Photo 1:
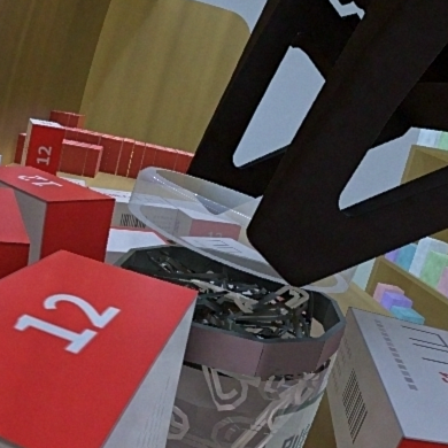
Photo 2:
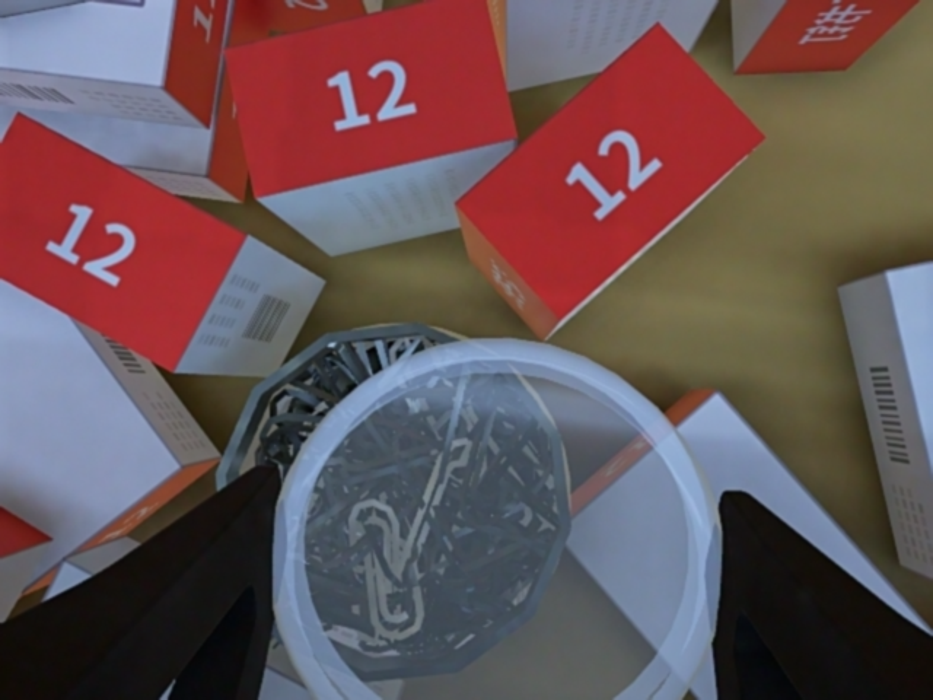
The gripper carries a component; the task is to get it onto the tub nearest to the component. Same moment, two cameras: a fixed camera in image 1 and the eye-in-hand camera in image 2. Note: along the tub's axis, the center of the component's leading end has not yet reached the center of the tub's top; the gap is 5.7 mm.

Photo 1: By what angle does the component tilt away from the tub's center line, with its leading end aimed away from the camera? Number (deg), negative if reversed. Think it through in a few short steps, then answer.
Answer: Leading end at [240, 241]
10 mm back along its center line: [255, 201]
If it were straight, that would be at [251, 200]
The difference has a component of 0.3 px further from the camera
At about 0.56 px/mm, that's 0.3 / 0.56 = 0.5 mm
Its rear end leans asin(0.5 / 10) = 3° that way, so its leading end points nearer to the camera
=> -3
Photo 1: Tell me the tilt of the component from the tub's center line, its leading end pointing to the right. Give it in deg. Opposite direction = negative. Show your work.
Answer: Leading end at [240, 241]
10 mm back along its center line: [255, 201]
If it were straight, that would be at [251, 200]
The difference has a component of 4.6 px to the right
At about 4.28 px/mm, that's 4.6 / 4.28 = 1.1 mm
Its rear end leans asin(1.1 / 10) = 6° that way, so its leading end points to the left
=> -6
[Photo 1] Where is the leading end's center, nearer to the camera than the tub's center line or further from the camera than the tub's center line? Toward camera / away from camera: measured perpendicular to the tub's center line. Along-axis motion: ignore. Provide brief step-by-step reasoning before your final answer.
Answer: Leading end at [240, 241], tub at [232, 284]
Gap along the axis ≈ 5.7 mm
Pushed straight on, it lands at [234, 263]
Its miss has a component of 20.3 px further from the camera
Scale that way ≈ 1.33 px/mm
Offset = 20.3 / 1.33 = 15.3 mm
=> further
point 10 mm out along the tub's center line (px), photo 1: [244, 238]
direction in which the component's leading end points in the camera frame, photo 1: [-0.37, 0.91, 0.18]
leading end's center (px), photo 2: [495, 551]
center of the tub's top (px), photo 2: [391, 501]
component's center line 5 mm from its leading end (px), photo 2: [494, 563]
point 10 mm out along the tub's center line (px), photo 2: [381, 510]
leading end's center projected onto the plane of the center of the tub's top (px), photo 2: [495, 543]
